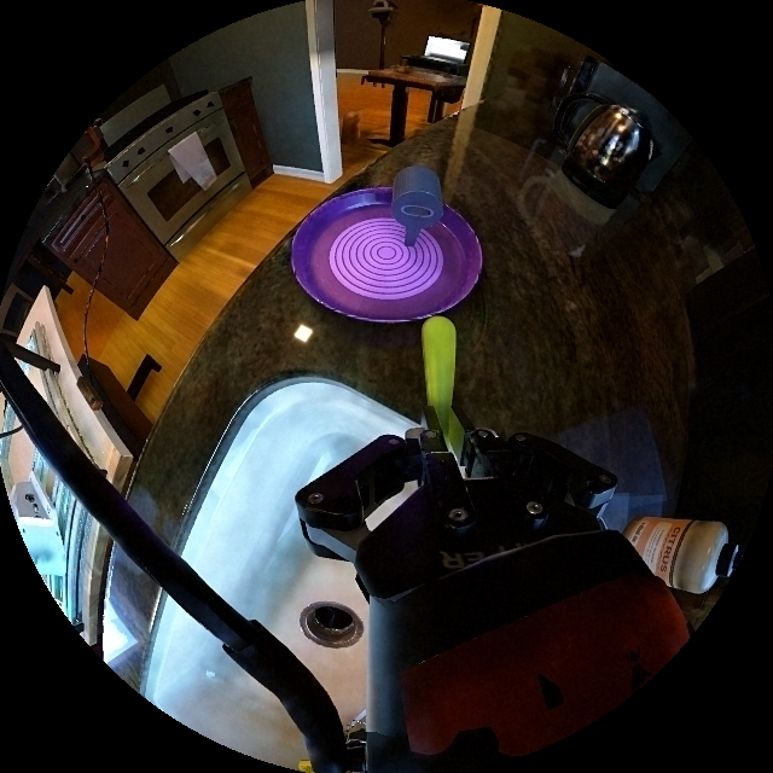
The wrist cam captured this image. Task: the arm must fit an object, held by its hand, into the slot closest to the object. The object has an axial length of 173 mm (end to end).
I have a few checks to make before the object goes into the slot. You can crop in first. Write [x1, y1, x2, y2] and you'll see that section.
[250, 150, 550, 450]
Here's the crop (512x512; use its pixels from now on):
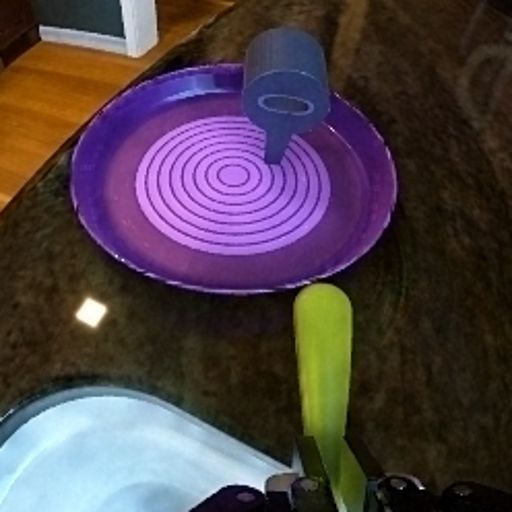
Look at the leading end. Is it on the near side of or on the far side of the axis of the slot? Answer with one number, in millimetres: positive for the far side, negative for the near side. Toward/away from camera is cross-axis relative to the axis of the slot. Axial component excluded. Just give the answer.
0
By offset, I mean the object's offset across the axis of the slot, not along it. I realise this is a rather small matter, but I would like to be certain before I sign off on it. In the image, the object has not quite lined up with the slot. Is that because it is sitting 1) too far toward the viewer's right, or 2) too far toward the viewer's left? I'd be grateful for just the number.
1
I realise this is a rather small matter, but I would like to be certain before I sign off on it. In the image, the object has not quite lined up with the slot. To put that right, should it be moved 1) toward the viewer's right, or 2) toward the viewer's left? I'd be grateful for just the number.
2
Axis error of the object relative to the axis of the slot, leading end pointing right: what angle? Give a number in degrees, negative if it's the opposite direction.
-1
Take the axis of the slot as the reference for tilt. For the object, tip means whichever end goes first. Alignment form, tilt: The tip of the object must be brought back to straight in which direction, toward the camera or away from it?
The tip must be brought back 14° away from the camera.
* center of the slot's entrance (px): (286, 104)
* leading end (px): (322, 283)
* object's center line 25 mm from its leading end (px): (323, 346)
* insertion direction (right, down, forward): [0.06, -0.96, 0.26]
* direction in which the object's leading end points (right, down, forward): [0.01, -1.00, 0.03]
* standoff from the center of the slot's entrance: 113 mm
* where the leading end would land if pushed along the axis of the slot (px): (312, 104)
